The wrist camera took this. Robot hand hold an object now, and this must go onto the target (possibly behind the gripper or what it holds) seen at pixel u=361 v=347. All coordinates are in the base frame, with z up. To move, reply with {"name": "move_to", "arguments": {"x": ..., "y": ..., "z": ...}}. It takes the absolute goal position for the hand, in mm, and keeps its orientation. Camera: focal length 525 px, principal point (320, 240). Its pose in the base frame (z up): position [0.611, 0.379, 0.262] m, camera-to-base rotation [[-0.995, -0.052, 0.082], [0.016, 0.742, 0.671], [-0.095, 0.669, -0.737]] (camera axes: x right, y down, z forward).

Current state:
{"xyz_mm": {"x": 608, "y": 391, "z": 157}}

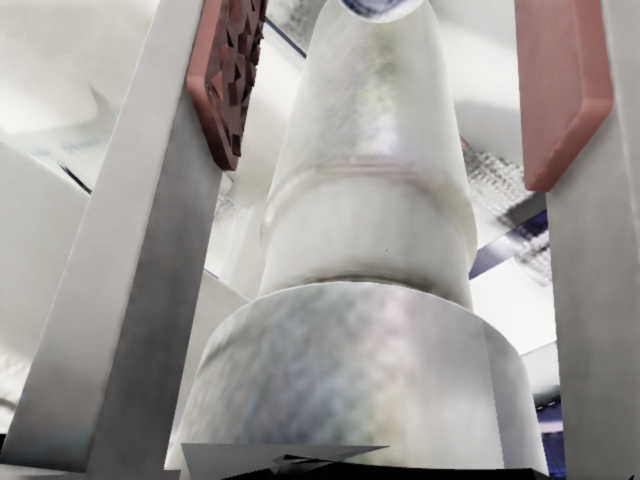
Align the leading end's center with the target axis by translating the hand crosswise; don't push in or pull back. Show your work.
Now at {"x": 608, "y": 391, "z": 157}
Move by {"x": 0, "y": 10, "z": 0}
x: 608 + 0 = 608
y: 391 + 10 = 401
z: 157 + 0 = 157
So: {"name": "move_to", "arguments": {"x": 608, "y": 401, "z": 157}}

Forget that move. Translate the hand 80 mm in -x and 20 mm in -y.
{"name": "move_to", "arguments": {"x": 528, "y": 371, "z": 157}}
